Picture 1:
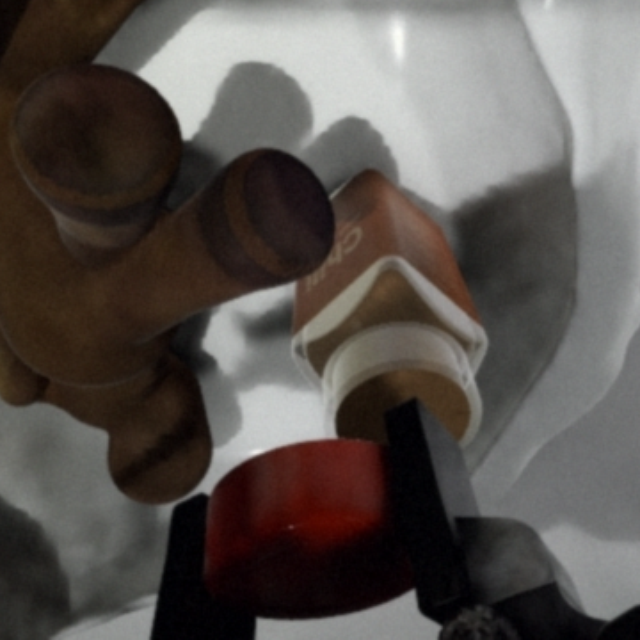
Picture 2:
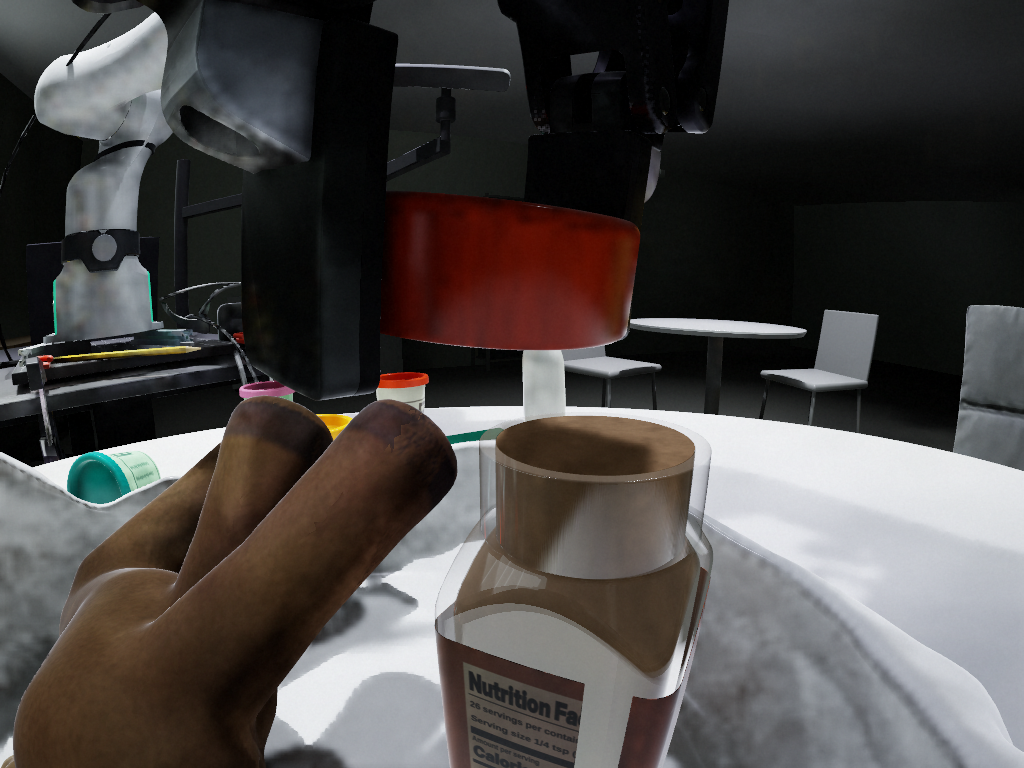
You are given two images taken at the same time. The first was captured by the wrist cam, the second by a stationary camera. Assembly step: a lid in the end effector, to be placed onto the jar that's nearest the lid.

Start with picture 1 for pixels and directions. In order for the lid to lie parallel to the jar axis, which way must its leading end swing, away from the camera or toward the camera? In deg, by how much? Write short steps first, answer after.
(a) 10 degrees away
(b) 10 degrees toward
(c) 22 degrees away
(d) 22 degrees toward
If it were straight, the lid would be seen about 53° from end-on
It's seen about 63° from end-on
Its back end leans 63 - 53 = 10° away from the camera, so its leading end points toward the camera
Final answer: a

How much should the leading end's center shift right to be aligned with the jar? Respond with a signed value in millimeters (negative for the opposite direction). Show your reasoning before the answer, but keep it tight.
Leading end at (319, 500), jar at (403, 422)
Gap along the axis ≈ 21.0 mm
Pushed straight on, it lands at (319, 423)
Its miss has a component of 83.2 px left
Scale that way ≈ 4.23 px/mm
Offset = 83.2 / 4.23 = 19.7 mm
Final answer: 19.7

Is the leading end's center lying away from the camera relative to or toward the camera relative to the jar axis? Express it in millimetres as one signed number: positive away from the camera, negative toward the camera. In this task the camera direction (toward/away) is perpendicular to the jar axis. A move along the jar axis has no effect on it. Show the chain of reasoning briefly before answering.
Picture 1: leading end at (319, 500), jar at (403, 422)
Picture 2: leading end at (473, 308), jar at (595, 438)
Let g be the gap along the axis, d the offset away from picture 1's camera, and s the offset to the right in picture 1
s ≈ -19.7 mm
In picture 1 it looks 12.7 mm out along the axis: 0.72 g + 0.69 d + 0.07 s = 12.7
In picture 2 it looks 17.7 mm out along the axis: 0.96 g - 0.25 d + 0.14 s = 17.7
Solving: g = 20.9 mm, d = -1.4 mm
Final answer: -1.4

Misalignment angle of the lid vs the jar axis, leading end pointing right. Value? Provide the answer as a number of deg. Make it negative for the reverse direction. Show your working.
Leading end at (319, 500)
10 mm back along its center line: (323, 549)
If it were straight, that would be at (318, 545)
The difference has a component of 3.4 px right
At about 5.29 px/mm, that's 3.4 / 5.29 = 0.6 mm
Its back end leans asin(0.6 / 10) = 3° that way, so its leading end points left
Final answer: -3
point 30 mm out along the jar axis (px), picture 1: (422, 537)
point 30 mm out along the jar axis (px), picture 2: (599, 250)
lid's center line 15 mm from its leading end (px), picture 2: (484, 204)
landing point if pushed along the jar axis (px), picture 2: (475, 449)

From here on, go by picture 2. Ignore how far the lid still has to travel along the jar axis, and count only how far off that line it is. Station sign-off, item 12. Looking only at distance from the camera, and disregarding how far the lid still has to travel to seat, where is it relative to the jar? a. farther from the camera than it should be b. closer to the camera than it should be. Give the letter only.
b

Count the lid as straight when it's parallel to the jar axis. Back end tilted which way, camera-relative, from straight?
Toward the camera.
